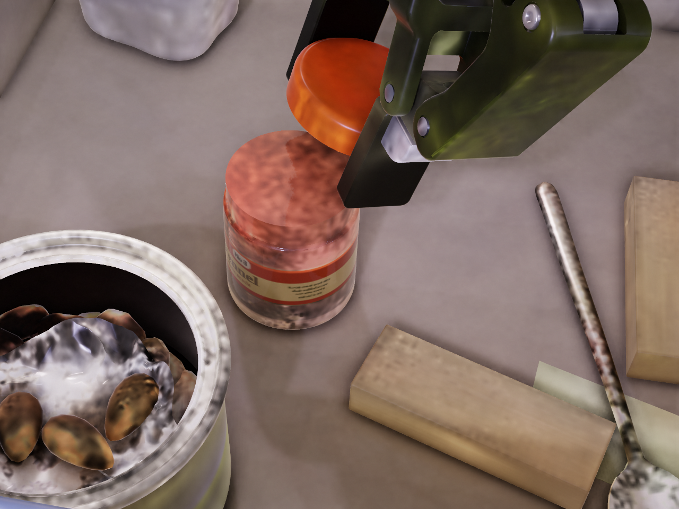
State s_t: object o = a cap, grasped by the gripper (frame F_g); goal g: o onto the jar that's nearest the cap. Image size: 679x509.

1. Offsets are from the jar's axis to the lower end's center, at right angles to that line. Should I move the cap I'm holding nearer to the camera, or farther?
I should move it nearer.

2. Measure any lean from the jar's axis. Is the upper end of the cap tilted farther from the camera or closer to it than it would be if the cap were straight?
farther

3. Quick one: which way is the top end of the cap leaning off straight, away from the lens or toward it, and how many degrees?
Away from the lens, 5°

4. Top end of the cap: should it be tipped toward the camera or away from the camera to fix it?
toward

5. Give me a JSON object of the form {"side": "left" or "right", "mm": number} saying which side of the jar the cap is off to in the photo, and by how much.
{"side": "right", "mm": 18.7}

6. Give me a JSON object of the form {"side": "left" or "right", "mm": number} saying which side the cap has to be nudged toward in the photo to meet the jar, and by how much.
{"side": "left", "mm": 18.7}

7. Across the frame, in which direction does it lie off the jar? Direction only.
right

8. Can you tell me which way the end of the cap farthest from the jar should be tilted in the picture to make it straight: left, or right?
Left

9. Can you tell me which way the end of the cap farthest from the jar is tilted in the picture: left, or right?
Right

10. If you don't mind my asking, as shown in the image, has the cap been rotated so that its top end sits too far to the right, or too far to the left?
Its top end sits 15° too far to the right.
